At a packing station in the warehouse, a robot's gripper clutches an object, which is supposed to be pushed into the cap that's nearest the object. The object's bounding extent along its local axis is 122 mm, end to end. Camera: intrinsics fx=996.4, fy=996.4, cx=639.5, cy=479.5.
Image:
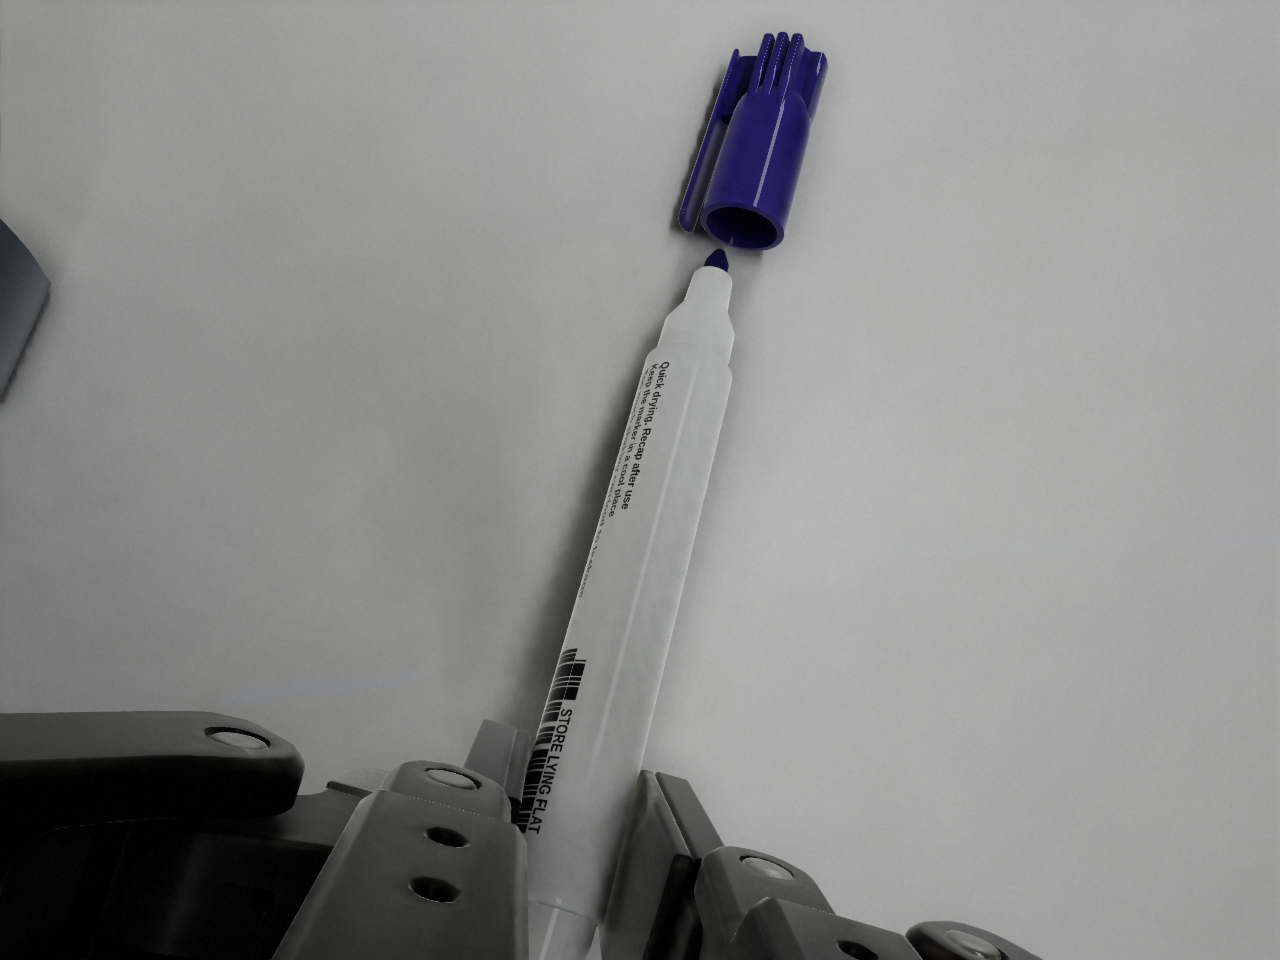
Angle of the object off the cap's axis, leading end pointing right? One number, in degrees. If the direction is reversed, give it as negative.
-1.2
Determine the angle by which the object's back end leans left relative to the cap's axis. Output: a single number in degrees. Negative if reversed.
-1.2
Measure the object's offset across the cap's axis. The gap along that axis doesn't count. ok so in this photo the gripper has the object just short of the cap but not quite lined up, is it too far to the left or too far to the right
too far to the left
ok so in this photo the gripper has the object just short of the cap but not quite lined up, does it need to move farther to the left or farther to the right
farther to the right
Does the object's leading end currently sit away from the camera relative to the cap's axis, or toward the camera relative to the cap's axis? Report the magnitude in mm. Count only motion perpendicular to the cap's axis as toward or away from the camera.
2.5 mm away
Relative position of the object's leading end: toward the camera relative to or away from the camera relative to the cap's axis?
away
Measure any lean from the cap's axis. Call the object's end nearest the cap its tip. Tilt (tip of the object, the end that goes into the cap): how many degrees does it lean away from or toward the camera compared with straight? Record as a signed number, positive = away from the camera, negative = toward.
14.9°
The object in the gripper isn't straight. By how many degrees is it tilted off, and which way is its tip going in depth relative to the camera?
14.9°, tip away from the camera
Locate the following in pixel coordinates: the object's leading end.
[720, 250]
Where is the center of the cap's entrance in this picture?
[741, 228]
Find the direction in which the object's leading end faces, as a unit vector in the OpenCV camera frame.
[0.23, -0.83, 0.50]
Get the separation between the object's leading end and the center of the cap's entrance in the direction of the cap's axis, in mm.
4.1
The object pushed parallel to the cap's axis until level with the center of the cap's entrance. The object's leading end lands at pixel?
[726, 231]
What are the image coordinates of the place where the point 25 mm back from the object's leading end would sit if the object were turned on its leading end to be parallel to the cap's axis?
[684, 373]
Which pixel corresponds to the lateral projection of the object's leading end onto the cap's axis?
[736, 247]
